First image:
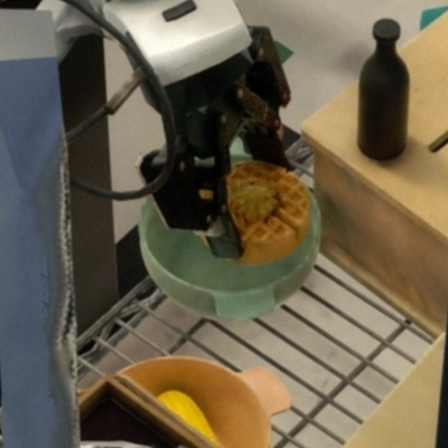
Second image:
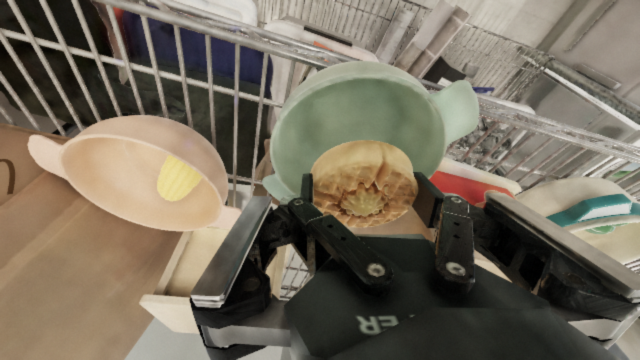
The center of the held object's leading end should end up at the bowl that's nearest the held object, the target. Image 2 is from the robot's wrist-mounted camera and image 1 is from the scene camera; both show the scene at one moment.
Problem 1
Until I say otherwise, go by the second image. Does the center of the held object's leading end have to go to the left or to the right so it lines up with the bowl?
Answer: Left
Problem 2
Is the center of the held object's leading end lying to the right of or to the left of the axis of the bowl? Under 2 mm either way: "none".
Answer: none
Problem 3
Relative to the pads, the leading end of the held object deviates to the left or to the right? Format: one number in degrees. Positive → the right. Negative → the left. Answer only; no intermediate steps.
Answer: 2
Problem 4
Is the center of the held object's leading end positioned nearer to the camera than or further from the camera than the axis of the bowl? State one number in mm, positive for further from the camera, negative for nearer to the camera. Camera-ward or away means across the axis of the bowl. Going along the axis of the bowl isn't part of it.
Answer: 16
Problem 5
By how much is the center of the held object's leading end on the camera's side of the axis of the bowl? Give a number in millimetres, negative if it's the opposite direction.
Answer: -16
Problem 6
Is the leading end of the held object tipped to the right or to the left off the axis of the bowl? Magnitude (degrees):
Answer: 0°
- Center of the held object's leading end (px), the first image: [253, 223]
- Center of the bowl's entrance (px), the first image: [229, 222]
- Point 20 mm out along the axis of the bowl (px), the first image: [229, 202]
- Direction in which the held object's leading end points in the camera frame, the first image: [-0.01, 0.66, 0.75]
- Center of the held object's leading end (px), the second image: [359, 177]
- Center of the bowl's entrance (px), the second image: [355, 160]
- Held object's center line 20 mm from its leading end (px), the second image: [362, 198]
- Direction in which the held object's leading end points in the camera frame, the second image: [0.02, -0.74, 0.68]
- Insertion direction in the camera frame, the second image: [0.02, -0.73, 0.69]
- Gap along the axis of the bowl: 2 mm
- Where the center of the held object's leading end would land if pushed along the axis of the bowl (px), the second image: [359, 175]
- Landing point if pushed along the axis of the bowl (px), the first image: [253, 225]
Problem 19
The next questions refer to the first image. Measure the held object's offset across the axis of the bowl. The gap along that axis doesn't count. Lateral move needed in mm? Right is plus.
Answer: -16 mm
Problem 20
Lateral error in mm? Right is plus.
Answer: 16 mm
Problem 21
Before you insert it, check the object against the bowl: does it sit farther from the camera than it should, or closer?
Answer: Closer
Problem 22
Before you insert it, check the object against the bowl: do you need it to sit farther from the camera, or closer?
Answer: Farther
